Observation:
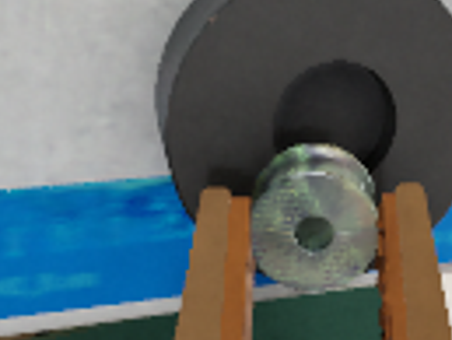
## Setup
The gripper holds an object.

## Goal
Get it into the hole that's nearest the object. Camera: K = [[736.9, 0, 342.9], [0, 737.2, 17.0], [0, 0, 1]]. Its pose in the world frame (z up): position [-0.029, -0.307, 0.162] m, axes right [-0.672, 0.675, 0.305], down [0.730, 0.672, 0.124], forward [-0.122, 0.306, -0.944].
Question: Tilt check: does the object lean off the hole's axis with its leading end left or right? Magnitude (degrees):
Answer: 16 degrees right
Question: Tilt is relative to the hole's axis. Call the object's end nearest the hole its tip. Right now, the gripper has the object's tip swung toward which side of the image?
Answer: Right
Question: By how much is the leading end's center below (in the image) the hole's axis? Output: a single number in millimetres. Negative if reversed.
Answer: +7.3
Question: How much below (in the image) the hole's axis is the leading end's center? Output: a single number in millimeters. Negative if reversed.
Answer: +7.3
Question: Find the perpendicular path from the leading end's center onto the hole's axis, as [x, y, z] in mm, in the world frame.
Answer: [-11.8, 1.5, 0.0]
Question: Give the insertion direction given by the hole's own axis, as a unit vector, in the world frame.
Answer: [0.00, 0.00, -1.00]
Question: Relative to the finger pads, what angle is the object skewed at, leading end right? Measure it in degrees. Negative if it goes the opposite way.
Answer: 0
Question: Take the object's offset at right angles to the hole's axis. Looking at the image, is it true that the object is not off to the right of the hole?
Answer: Yes
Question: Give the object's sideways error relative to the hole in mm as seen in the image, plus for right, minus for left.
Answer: -9.3 mm
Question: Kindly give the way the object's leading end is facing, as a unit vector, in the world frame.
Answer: [-0.28, 0.10, -0.96]
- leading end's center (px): (314, 199)
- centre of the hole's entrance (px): (336, 125)
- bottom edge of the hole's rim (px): (336, 188)
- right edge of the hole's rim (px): (397, 119)
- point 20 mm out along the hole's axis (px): (371, 156)
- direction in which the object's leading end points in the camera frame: [-0.04, -0.25, 0.97]
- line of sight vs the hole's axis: 23 degrees
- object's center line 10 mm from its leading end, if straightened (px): (331, 222)
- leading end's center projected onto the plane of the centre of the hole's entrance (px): (289, 166)
